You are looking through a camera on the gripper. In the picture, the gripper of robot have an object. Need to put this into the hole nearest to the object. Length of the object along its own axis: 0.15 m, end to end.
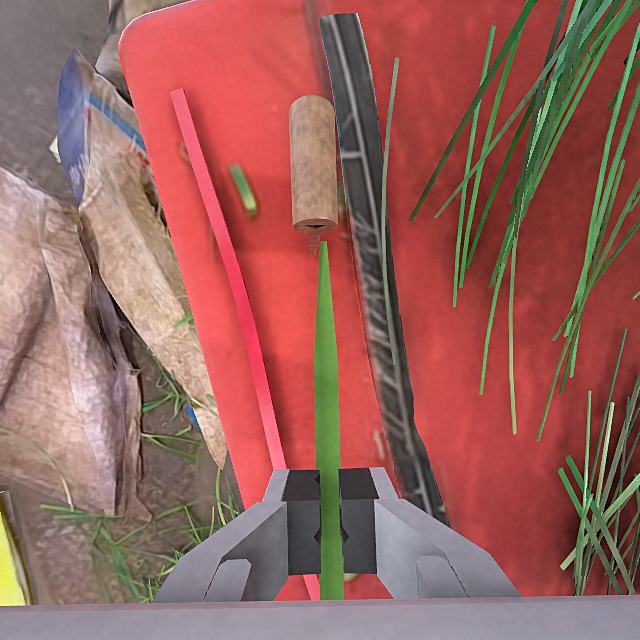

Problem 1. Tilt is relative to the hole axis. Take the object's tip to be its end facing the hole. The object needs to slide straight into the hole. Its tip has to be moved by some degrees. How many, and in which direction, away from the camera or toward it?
4 degrees, toward the camera.

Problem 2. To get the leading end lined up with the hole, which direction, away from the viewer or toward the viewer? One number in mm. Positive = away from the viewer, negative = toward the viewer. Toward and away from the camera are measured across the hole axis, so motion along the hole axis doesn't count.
4.0

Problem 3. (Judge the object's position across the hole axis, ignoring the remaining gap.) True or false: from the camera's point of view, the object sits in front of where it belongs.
True

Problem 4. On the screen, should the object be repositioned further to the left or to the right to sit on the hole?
It should be repositioned further to the left.

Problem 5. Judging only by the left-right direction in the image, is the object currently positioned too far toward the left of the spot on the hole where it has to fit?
No
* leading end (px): [323, 241]
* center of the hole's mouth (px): [315, 226]
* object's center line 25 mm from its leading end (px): [325, 318]
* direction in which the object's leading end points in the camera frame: [-0.03, -1.00, 0.04]
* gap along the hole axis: 6.2 mm
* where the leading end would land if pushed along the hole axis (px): [322, 222]
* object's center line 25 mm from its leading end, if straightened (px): [325, 318]
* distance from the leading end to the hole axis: 4.6 mm
